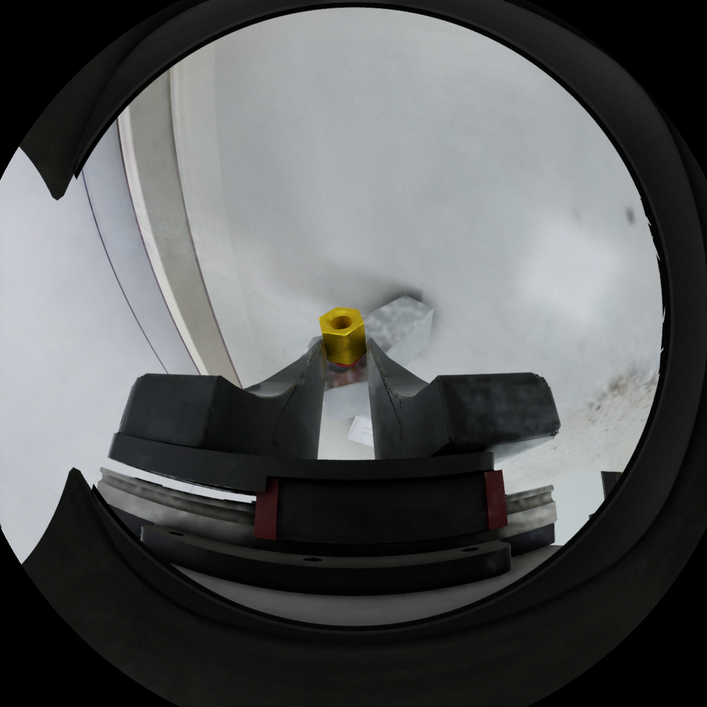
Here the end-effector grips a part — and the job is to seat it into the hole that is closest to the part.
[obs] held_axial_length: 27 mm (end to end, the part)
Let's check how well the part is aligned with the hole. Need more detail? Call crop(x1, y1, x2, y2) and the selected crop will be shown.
crop(290, 280, 410, 400)
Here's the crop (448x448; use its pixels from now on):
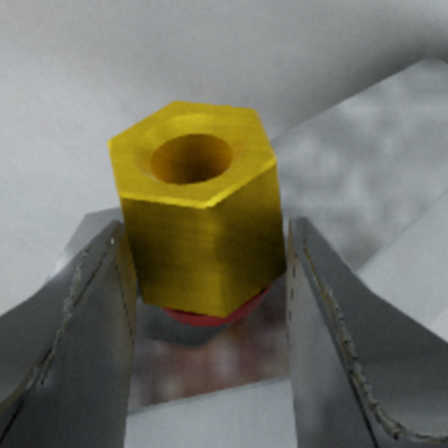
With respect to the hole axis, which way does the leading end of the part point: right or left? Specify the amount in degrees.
right, 0.8 degrees
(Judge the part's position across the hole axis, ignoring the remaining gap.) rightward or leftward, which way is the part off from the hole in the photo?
rightward
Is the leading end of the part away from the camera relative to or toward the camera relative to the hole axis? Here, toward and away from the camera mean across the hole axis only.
toward
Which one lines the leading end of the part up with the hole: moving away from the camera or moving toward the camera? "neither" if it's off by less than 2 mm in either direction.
away
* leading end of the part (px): (211, 284)
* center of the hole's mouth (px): (181, 286)
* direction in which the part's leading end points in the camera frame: [0.10, 0.70, 0.71]
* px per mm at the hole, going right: 6.2
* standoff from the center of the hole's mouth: 3 mm
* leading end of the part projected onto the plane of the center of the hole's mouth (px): (213, 296)
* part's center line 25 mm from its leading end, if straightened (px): (193, 158)
